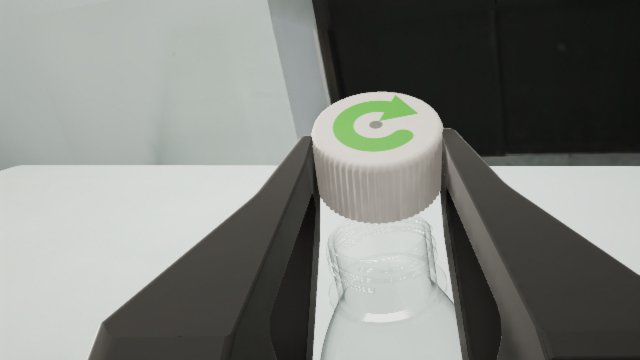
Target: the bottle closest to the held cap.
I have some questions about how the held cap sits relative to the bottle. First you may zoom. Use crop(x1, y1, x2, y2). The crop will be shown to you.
crop(250, 90, 520, 360)
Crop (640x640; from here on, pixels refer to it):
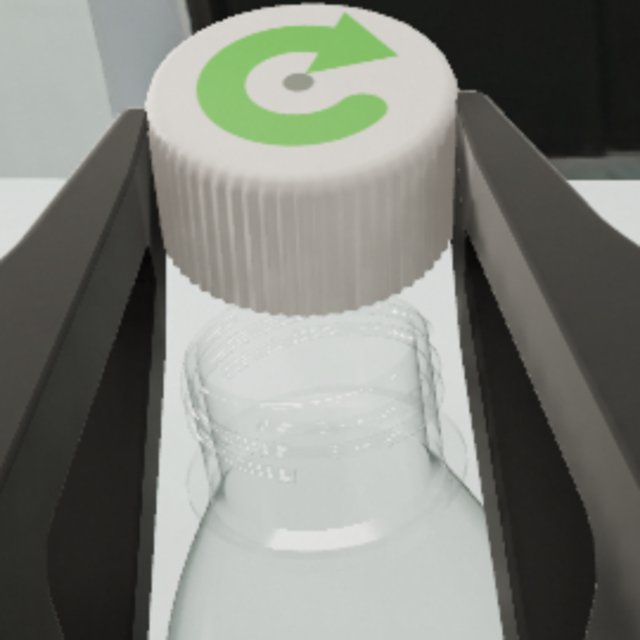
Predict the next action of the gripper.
Swing the held cap's rear end 4 degrees left and 17 degrees away from the camera, pivoting on its bottom. Shift the held cap 2.4 mm left. Then guide it straight on.
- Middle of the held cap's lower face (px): (305, 211)
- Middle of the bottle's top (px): (303, 340)
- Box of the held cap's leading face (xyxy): [158, 122, 456, 316]
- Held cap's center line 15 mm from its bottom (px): (299, 98)
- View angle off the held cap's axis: 49 degrees
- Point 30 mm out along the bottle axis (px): (261, 88)
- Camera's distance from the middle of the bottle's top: 15.3 cm
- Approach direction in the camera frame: [0.18, 0.90, 0.39]
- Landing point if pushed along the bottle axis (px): (325, 338)
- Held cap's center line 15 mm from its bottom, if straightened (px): (284, 79)
